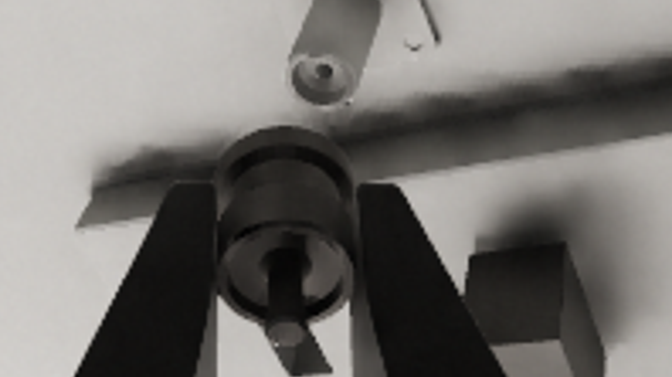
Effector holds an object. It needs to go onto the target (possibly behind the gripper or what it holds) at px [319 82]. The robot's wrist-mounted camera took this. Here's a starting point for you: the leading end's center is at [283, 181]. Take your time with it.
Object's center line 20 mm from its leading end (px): [286, 316]
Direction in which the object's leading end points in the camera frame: [0.00, -0.57, 0.82]
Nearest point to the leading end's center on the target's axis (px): [296, 142]
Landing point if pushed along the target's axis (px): [307, 120]
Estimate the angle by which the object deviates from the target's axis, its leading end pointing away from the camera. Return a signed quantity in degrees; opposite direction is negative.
+9
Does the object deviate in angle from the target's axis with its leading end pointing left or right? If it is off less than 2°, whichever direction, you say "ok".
Left
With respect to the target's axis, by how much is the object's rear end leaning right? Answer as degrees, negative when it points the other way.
+13
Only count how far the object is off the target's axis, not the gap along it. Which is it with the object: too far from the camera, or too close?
Too far from the camera, 6 mm.
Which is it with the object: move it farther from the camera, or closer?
Move it closer to the camera, 6 mm.
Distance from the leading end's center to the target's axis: 6 mm
